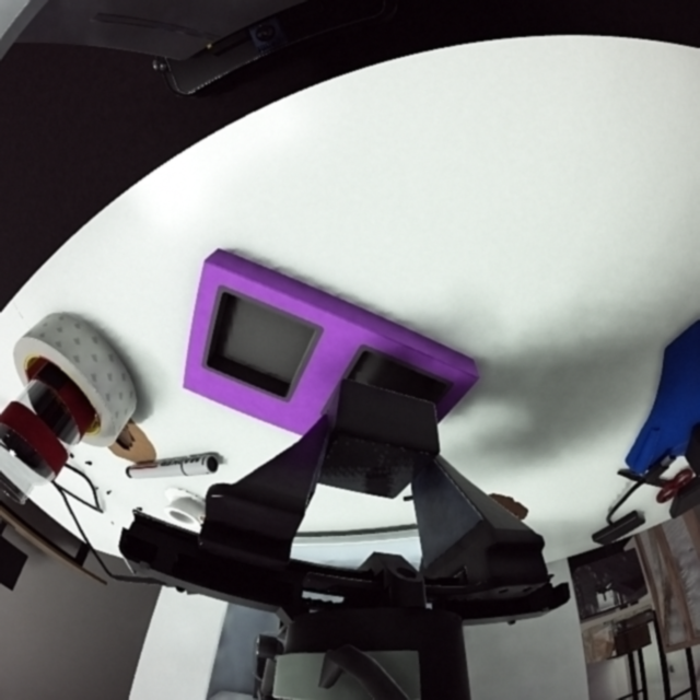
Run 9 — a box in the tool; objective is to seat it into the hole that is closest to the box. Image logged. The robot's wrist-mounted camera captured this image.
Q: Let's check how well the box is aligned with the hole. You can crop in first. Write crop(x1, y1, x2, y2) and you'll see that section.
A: crop(230, 310, 520, 600)
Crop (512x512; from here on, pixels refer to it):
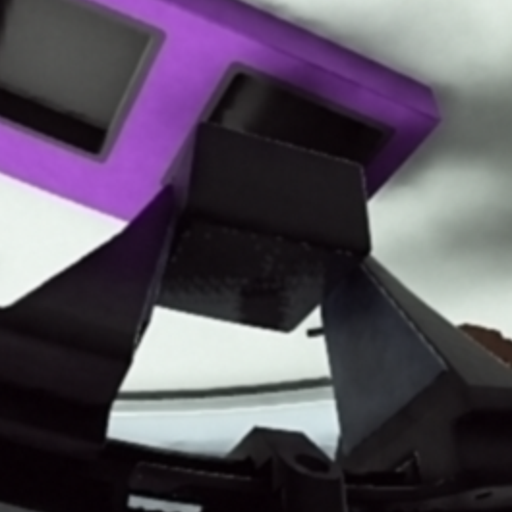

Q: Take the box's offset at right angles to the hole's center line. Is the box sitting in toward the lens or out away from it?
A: in

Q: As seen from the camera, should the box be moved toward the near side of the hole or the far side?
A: far

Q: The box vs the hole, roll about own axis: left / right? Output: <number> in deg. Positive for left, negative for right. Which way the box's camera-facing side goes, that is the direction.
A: 6

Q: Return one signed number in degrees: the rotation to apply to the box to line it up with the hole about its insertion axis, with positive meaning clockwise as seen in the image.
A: 6

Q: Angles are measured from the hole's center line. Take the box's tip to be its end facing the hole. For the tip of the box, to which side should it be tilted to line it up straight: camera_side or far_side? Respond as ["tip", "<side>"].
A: ["tip", "far_side"]

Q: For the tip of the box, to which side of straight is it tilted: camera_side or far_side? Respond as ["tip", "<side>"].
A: ["tip", "camera_side"]

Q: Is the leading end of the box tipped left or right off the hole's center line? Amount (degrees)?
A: 0°

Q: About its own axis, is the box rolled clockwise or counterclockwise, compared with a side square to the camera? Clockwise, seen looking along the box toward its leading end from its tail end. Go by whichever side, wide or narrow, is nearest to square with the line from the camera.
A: clockwise

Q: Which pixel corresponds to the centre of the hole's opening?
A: (273, 160)

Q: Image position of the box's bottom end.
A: (252, 194)

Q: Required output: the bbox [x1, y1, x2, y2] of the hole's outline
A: [169, 70, 385, 229]

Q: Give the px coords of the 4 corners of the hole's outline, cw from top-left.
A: (237, 70), (385, 132), (301, 229), (169, 183)

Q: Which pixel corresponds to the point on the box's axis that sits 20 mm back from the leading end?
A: (249, 251)

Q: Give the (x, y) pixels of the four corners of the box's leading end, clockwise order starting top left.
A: (199, 116), (364, 162), (292, 254), (152, 220)

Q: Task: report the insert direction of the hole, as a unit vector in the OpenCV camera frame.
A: [0.08, -0.59, 0.81]

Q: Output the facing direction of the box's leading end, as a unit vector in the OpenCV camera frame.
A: [0.08, -0.64, 0.77]

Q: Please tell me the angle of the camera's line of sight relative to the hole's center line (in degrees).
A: 44

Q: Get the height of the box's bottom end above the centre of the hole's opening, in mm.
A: 17.0

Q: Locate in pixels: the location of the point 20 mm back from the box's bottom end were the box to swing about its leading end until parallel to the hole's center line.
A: (249, 248)

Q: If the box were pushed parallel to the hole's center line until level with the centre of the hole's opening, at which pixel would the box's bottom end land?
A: (254, 155)

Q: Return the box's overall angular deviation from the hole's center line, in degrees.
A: 4
